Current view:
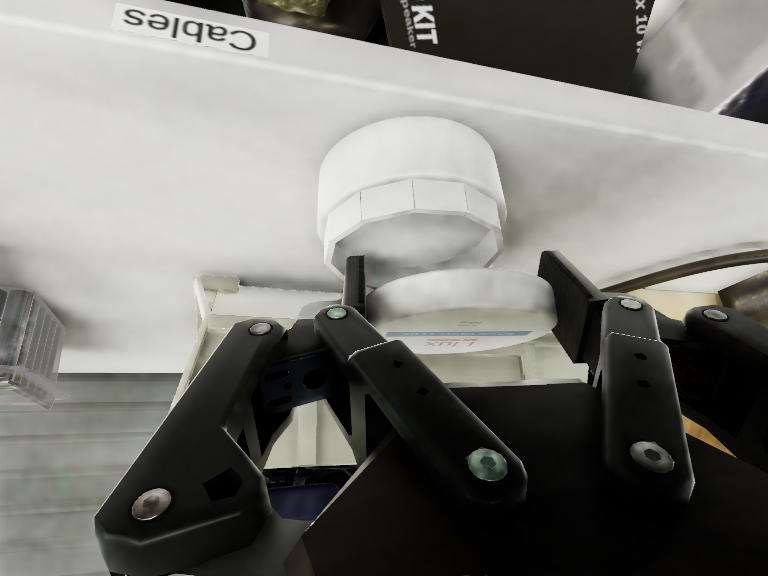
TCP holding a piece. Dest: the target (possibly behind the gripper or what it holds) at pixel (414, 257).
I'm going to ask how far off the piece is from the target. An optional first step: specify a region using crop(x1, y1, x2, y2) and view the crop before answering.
crop(150, 0, 620, 470)
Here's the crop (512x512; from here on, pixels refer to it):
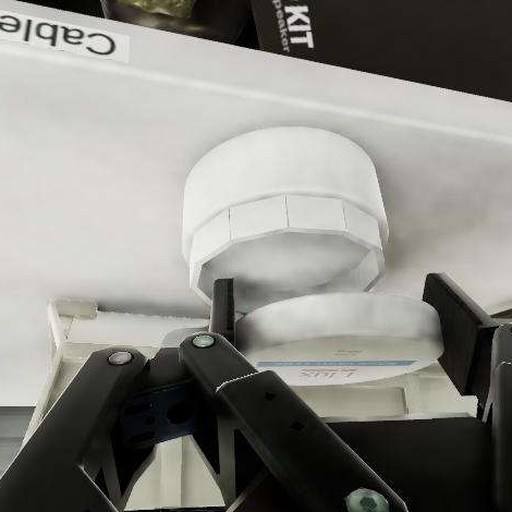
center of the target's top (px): (287, 280)
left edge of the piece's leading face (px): (232, 334)
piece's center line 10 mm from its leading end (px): (334, 357)
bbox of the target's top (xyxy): [190, 228, 386, 316]
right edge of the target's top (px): (387, 268)
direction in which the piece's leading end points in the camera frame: [-0.04, -0.94, 0.33]
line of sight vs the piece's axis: 73 degrees
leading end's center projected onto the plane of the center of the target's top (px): (328, 299)
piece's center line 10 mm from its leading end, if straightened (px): (335, 357)

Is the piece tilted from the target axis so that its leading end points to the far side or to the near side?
near side

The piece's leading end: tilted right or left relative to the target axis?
right

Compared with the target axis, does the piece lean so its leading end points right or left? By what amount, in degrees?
2 degrees right

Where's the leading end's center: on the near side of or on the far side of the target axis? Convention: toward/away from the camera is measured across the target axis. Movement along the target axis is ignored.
far side
